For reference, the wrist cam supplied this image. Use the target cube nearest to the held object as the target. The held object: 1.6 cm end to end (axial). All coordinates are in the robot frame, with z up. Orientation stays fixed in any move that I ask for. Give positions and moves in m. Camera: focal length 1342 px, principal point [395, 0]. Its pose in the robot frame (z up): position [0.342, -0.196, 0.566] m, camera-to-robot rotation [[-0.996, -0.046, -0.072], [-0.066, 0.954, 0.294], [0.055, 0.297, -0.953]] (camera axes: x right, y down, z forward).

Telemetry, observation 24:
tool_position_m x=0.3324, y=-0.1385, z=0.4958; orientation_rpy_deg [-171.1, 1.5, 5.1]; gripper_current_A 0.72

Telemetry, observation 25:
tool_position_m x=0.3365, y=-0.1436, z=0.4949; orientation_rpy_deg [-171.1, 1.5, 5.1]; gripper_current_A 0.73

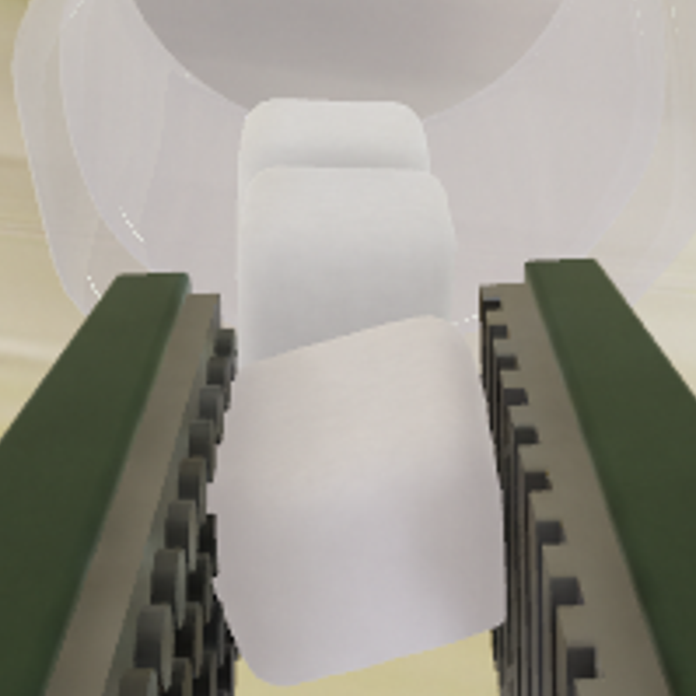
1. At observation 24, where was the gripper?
x=0.3324, y=-0.1385, z=0.4958

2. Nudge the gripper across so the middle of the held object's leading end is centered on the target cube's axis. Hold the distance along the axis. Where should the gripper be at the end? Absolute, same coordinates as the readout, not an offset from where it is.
x=0.3370, y=-0.1415, z=0.4949
